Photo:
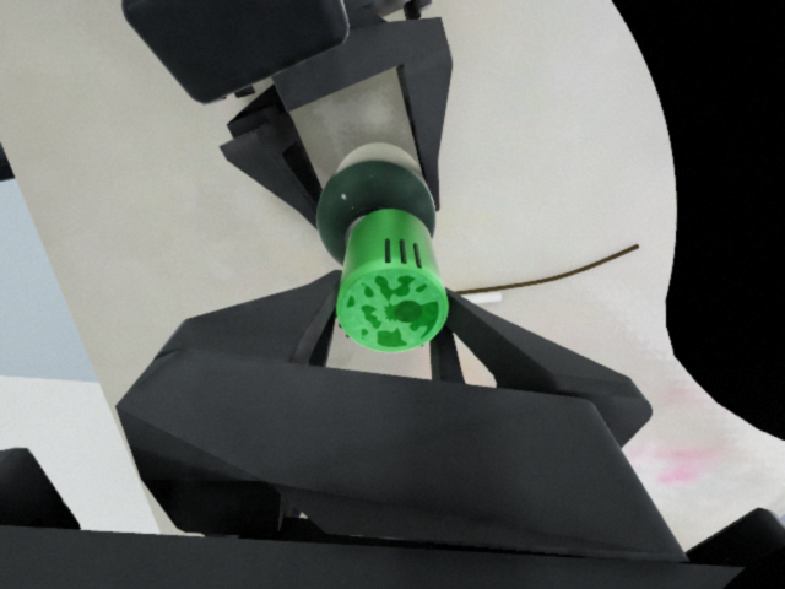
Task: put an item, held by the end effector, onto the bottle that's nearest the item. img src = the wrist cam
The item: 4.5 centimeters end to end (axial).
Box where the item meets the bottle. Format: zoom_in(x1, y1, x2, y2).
zoom_in(310, 180, 460, 330)
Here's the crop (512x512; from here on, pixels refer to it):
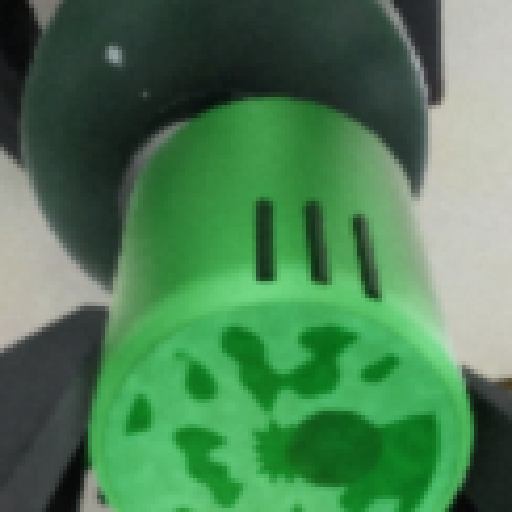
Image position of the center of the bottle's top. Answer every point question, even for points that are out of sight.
(219, 214)
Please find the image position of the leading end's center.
(271, 235)
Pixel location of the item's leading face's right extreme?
(415, 241)
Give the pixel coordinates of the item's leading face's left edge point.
(126, 229)
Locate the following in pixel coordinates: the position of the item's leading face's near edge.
(280, 96)
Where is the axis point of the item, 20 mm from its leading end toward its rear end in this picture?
(275, 317)
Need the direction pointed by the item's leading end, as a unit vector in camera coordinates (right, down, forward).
[-0.03, -0.57, 0.82]
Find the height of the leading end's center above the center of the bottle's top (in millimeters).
3
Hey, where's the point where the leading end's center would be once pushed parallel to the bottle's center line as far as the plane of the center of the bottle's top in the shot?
(271, 227)
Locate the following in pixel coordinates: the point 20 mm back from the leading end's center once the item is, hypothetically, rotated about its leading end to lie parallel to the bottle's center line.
(272, 303)
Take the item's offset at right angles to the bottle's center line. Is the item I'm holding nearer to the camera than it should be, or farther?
It's farther than it should be.
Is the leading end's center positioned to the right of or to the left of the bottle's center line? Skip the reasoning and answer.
right
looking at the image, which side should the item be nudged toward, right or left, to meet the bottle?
left
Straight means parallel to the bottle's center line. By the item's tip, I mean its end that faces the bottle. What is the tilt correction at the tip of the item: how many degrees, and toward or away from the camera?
5° away from the camera
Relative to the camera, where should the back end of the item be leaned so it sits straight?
Toward the camera
